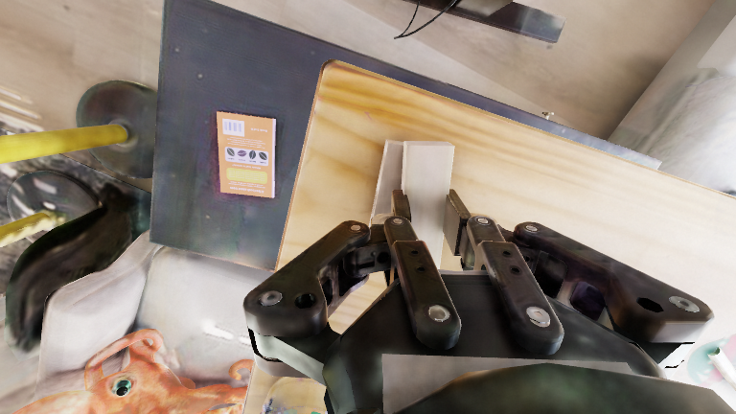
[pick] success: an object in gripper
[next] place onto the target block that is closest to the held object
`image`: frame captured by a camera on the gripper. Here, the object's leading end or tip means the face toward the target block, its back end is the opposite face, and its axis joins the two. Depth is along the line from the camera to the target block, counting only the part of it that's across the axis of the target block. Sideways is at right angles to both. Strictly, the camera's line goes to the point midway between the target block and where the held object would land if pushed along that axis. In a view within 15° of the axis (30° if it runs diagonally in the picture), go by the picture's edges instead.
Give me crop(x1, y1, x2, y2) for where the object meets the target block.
crop(310, 90, 540, 320)
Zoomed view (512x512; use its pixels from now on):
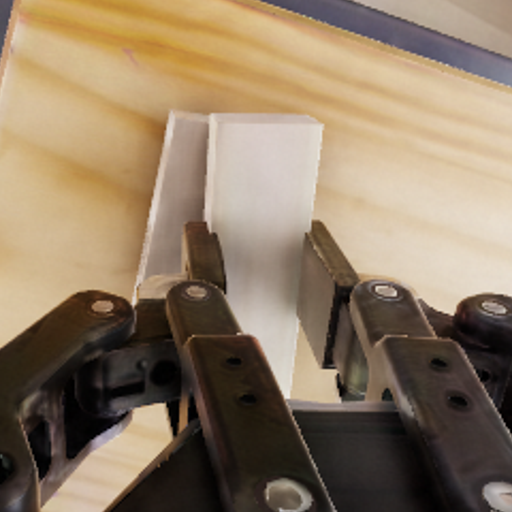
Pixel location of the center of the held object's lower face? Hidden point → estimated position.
[246, 253]
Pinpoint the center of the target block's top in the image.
[191, 261]
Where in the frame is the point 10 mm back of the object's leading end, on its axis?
[253, 267]
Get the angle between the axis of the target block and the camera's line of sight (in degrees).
22°
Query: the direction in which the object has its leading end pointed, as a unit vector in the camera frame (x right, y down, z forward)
[0.01, -0.36, 0.93]
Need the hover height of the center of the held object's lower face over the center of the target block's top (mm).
1.2 mm
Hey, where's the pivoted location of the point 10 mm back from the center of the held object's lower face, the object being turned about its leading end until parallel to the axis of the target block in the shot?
[254, 267]
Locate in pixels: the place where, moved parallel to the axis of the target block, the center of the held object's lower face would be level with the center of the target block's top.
[246, 251]
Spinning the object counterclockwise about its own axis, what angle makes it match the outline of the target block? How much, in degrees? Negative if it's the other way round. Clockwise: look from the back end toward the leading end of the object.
-9
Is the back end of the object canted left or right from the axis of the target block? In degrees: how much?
Left, 2°
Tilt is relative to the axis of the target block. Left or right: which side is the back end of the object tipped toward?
Left
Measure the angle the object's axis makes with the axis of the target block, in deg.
2°
